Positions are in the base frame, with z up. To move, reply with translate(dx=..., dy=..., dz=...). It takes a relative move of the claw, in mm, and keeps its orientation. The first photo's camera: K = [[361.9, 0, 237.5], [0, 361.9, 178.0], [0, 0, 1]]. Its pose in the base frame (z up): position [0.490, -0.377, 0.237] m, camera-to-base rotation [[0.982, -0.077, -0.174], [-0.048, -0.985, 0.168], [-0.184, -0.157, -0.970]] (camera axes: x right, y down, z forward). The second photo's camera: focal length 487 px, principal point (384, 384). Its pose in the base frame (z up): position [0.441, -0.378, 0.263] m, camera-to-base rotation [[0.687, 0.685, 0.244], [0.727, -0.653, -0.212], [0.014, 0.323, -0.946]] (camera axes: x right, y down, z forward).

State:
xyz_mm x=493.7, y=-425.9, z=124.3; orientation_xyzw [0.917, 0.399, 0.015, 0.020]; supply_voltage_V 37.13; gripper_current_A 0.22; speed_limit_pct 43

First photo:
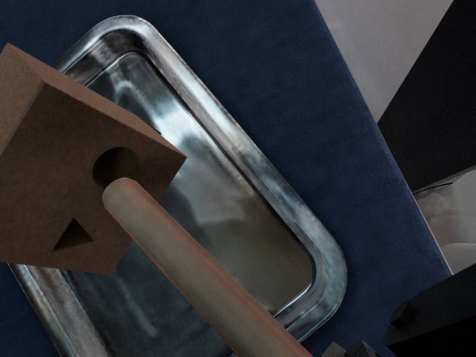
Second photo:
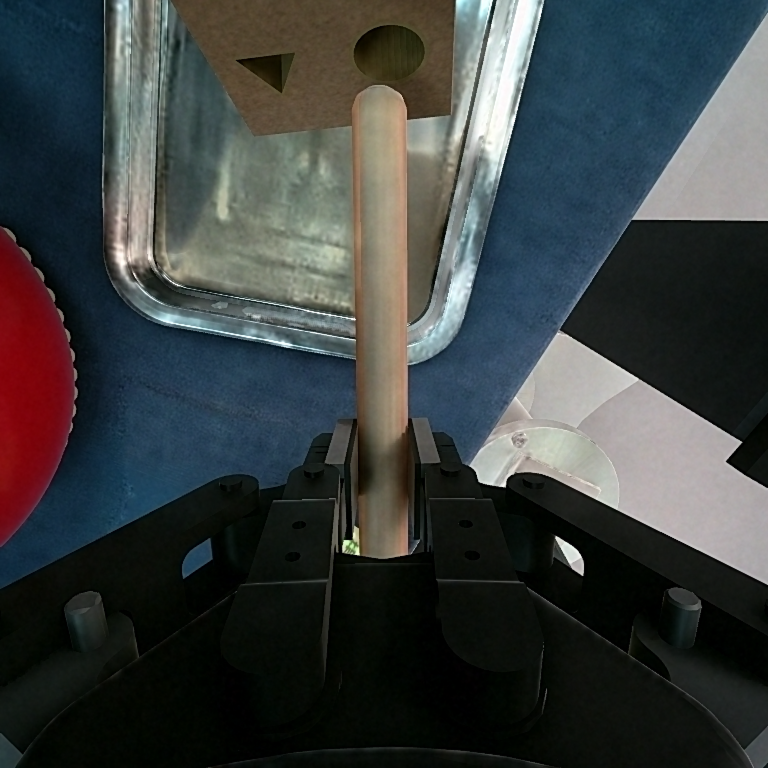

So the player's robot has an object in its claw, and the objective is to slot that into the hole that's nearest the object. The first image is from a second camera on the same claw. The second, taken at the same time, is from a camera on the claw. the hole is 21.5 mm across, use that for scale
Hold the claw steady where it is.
translate(dx=0.0, dy=0.0, dz=0.0)
